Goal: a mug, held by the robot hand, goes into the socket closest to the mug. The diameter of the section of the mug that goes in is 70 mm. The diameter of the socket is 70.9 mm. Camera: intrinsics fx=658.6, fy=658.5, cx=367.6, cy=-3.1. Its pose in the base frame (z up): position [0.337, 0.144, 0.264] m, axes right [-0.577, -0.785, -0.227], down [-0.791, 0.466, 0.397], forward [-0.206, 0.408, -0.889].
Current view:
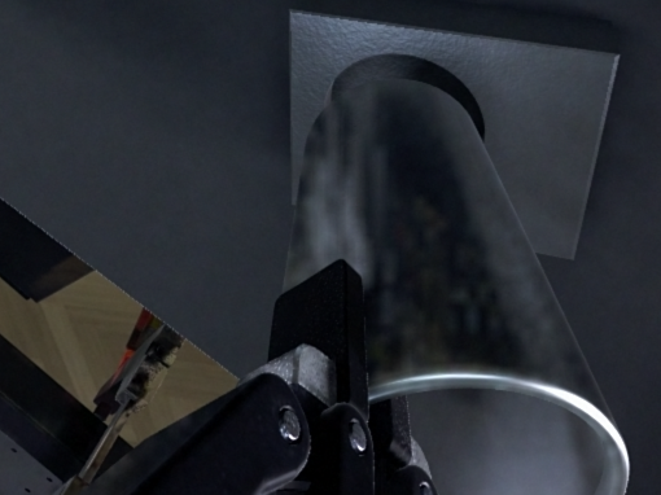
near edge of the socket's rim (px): (423, 58)
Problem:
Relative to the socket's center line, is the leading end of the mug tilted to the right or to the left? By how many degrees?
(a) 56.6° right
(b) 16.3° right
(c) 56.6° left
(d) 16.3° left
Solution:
d
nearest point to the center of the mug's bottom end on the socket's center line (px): (390, 160)
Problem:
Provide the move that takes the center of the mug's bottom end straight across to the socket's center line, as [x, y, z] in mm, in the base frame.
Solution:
[-4.0, 2.9, 0.0]
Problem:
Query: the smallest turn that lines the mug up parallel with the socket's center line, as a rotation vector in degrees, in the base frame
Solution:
[-13, 10, 0]
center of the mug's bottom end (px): (391, 150)
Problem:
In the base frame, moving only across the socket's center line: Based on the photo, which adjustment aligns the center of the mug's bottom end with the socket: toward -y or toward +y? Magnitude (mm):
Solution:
+y, 2.9 mm
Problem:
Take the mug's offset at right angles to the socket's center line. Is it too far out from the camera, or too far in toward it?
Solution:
Too far in toward the camera, 4.8 mm.
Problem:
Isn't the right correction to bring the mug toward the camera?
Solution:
No
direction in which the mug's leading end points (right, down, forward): [-0.06, -0.42, 0.91]
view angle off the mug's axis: 38.3°
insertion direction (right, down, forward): [0.23, -0.40, 0.89]
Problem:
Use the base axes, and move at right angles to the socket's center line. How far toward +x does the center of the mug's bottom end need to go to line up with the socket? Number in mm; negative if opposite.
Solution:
-4.0
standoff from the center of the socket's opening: 23.8 mm
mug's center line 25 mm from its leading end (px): (397, 193)
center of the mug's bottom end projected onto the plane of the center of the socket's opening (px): (402, 116)
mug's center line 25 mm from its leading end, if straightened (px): (377, 191)
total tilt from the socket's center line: 16.6°
